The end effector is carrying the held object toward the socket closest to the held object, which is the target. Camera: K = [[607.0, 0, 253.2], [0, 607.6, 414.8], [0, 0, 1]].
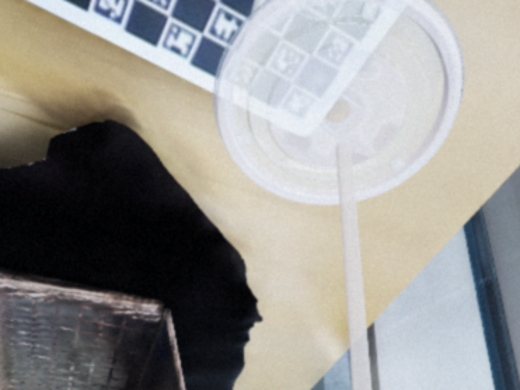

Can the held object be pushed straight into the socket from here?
No. Move the held object 3 mm to the left and 2 mm away from the viewer. Then guide it straight in.
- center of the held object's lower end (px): (343, 146)
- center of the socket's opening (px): (333, 114)
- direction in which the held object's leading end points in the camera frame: [0.02, -0.88, 0.47]
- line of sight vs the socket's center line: 36.8 degrees
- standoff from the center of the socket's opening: 23 mm
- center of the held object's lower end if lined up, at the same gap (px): (336, 152)
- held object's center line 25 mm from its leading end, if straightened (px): (347, 192)
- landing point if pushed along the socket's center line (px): (340, 109)
